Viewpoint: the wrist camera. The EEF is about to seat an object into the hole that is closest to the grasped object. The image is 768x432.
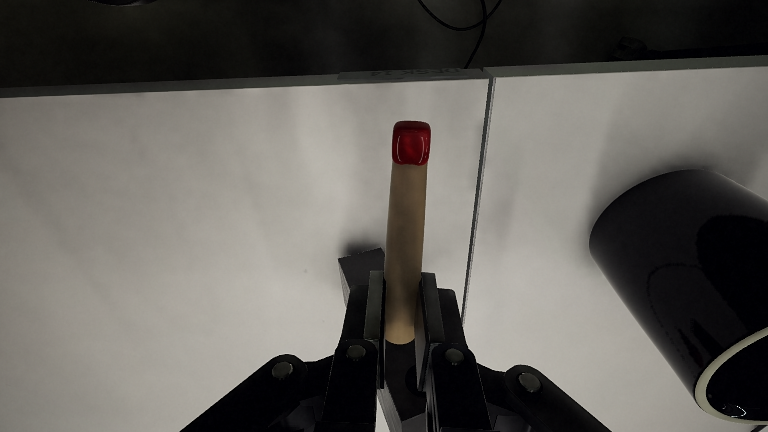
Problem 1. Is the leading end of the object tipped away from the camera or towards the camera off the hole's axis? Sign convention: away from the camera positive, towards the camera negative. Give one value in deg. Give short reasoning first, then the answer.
Leading end at [398, 329]
50 mm back along its center line: [405, 224]
If it were straight, that would be at [395, 231]
The difference has a component of 7.5 px away from the camera
At about 1.72 px/mm, that's 7.5 / 1.72 = 4.4 mm
Its back end leans asin(4.4 / 50) = 5° that way, so its leading end points towards the camera
Answer: -5
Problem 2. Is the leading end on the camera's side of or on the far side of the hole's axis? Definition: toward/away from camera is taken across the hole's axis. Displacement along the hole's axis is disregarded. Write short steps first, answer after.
Leading end at [398, 329], hole at [422, 379]
Gap along the axis ≈ 26.6 mm
Pushed straight in, it lands at [399, 368]
Its miss has a component of 10.8 px away from the camera
Scale that way ≈ 2.09 px/mm
Offset = 10.8 / 2.09 = 5.2 mm
Answer: Far side
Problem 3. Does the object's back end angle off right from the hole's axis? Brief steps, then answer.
Leading end at [398, 329]
50 mm back along its center line: [405, 224]
If it were straight, that would be at [395, 231]
The difference has a component of 9.5 px right
At about 2.97 px/mm, that's 9.5 / 2.97 = 3.2 mm
Its back end leans asin(3.2 / 50) = 4° that way, so its leading end points left
Answer: Yes
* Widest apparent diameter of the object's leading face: 36 px
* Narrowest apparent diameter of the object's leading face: 27 px
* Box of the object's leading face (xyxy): [381, 316, 416, 344]
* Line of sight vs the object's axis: 43°
